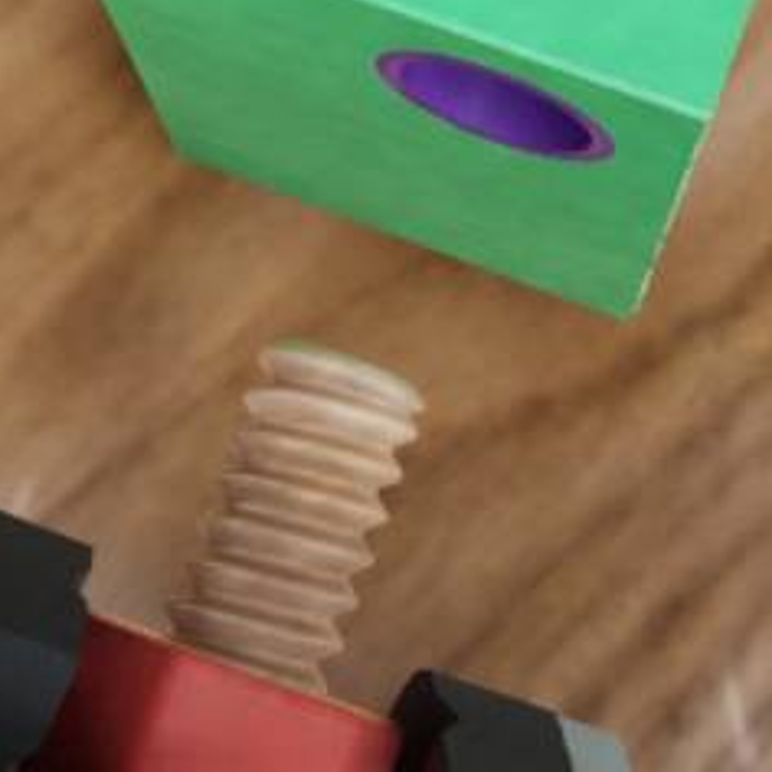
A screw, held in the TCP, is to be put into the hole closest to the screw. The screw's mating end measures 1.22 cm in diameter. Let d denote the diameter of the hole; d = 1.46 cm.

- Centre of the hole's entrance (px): (494, 107)
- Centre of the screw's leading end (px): (348, 365)
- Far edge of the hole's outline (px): (484, 132)
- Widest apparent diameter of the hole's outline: 206 px
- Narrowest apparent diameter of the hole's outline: 55 px
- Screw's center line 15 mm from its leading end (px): (272, 573)
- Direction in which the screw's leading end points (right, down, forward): [0.34, -0.91, 0.25]
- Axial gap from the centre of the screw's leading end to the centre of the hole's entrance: 20.4 mm
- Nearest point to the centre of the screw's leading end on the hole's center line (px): (391, 376)
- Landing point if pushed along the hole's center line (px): (451, 101)

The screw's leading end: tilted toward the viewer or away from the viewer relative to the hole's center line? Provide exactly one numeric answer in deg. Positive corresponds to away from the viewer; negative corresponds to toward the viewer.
-1

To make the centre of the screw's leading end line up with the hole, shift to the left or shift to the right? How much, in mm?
3.0 mm right

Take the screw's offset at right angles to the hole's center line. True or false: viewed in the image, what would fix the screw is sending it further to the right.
True

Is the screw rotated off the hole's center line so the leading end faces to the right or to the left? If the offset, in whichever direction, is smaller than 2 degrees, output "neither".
neither

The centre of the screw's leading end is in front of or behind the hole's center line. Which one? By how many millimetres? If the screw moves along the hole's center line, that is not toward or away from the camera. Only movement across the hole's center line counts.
2.7 mm behind

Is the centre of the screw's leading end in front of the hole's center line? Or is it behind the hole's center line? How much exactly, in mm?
2.7 mm behind
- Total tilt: 2 degrees
